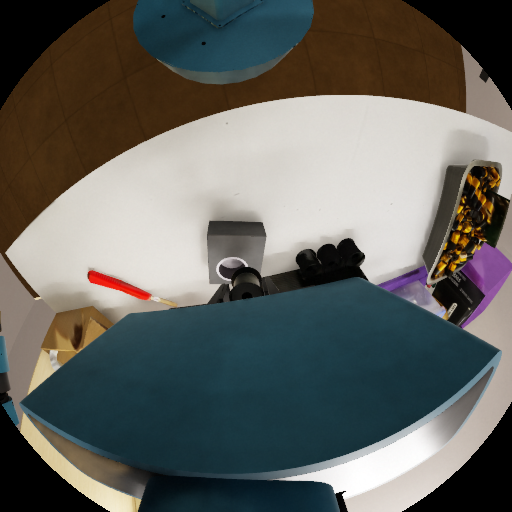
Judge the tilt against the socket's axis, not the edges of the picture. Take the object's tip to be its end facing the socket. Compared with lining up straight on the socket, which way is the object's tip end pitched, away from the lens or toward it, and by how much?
Away from the lens, 19.0°
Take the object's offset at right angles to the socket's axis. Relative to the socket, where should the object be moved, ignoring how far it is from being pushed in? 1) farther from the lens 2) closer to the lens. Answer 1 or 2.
1
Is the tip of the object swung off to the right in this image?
Yes.
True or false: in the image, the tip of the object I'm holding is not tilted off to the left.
True
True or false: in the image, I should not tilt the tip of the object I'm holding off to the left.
False
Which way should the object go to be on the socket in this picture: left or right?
left
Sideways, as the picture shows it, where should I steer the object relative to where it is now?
Further left
